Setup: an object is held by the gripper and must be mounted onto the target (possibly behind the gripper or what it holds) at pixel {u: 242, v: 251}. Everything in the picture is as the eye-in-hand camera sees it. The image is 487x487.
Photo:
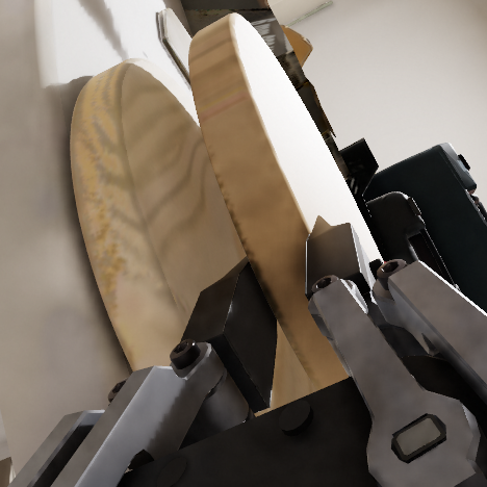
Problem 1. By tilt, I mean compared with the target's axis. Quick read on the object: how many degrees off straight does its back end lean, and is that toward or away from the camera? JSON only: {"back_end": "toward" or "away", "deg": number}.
{"back_end": "toward", "deg": 5}
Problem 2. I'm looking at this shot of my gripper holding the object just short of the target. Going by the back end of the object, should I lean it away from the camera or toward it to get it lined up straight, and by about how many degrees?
Away from the camera, 5°
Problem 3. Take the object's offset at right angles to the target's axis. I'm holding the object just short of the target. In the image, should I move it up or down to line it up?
up
